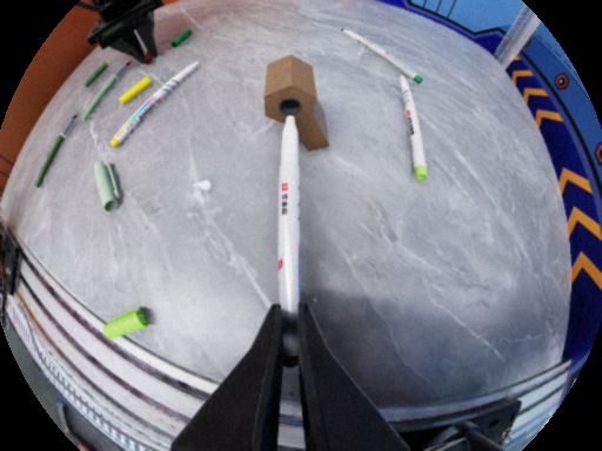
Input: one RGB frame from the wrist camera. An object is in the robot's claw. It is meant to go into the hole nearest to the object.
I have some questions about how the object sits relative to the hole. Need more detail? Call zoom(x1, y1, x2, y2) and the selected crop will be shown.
zoom(220, 60, 340, 180)
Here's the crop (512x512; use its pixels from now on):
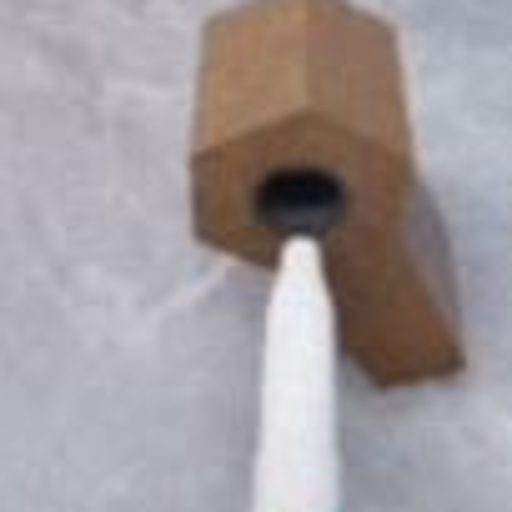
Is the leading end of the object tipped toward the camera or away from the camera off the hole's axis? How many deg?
toward, 11°
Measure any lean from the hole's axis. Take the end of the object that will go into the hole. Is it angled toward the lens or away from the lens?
Toward the lens
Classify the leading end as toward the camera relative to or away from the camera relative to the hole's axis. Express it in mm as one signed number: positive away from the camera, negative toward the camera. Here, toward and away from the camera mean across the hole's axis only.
2.8
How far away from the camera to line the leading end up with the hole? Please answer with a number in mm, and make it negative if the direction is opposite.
-2.8
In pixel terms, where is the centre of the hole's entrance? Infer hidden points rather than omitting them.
[299, 200]
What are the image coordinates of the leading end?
[302, 223]
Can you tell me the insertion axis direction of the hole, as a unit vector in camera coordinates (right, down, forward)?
[-0.04, -0.96, 0.28]
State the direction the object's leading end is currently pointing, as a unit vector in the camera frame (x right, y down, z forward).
[0.00, -1.00, 0.10]
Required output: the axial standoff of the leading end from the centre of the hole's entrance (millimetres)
1.4 mm
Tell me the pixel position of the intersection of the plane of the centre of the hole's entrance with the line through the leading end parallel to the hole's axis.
[301, 216]
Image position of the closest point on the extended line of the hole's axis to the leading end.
[299, 208]
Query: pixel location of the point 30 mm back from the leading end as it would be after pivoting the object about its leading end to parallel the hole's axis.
[306, 408]
